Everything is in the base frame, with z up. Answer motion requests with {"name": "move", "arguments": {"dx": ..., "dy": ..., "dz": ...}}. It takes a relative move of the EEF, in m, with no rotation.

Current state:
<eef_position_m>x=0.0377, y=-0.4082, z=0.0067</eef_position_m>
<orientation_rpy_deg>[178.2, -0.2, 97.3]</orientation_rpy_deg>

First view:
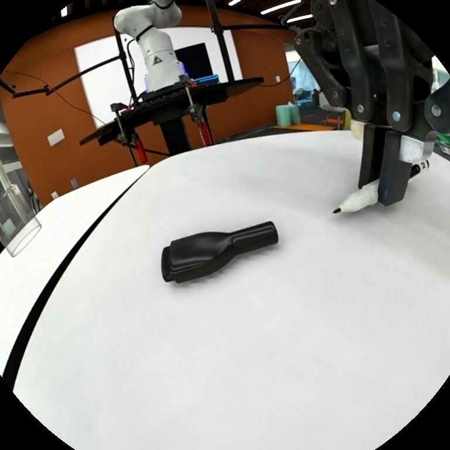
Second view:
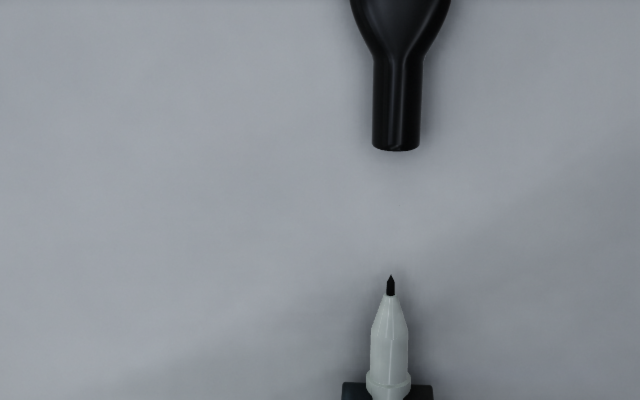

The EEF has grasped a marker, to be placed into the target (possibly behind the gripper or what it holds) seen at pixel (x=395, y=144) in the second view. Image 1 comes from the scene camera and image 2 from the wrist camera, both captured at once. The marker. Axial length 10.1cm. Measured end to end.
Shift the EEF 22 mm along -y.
{"name": "move", "arguments": {"dx": 0.0000, "dy": -0.0220, "dz": 0.0000}}
